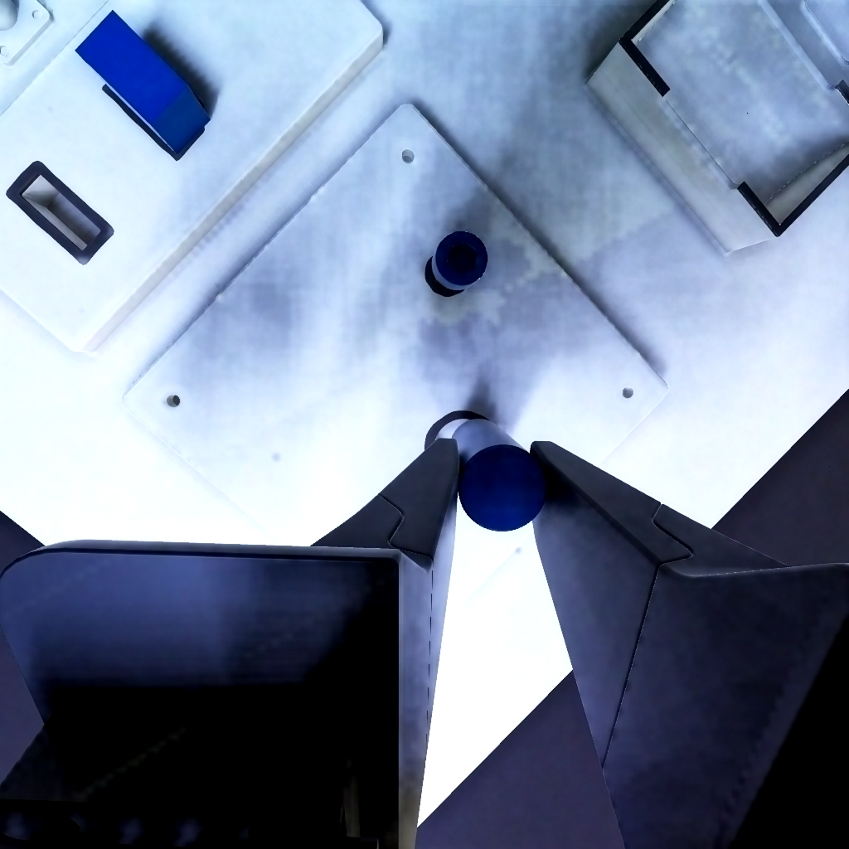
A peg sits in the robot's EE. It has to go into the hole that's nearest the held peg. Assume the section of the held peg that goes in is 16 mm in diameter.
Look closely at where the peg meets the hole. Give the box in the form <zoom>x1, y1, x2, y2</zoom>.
<zoom>410, 350, 610, 550</zoom>
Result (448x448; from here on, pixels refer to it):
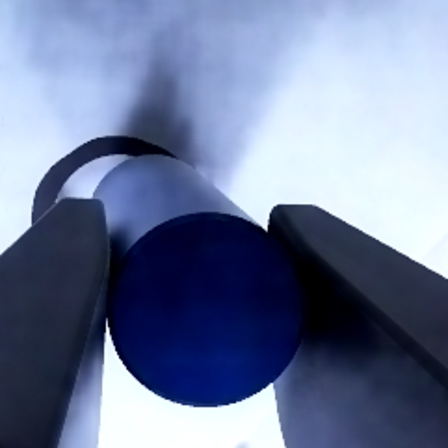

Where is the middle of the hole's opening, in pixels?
(118, 221)

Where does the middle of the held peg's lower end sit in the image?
(152, 218)

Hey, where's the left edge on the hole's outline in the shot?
(51, 222)

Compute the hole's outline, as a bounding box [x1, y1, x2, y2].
[52, 155, 183, 286]

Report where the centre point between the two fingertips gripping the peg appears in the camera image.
(165, 253)

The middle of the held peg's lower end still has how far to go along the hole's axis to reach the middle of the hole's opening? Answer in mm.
Hard to tell when looking along the axis: probably 0 to 9 mm. A side view would settle it.

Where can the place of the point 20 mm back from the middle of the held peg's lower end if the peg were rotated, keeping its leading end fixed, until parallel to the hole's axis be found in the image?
(191, 249)

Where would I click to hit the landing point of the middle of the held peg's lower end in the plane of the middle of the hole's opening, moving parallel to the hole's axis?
(144, 212)

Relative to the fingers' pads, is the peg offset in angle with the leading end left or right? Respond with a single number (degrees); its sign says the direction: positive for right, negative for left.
0

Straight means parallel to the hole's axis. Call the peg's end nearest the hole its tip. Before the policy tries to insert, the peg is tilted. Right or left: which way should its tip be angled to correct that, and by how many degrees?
Left, 7 degrees

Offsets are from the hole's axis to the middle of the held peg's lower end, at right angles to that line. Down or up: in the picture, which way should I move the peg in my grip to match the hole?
down

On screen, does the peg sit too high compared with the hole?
Yes

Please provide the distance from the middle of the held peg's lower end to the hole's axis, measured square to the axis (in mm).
3
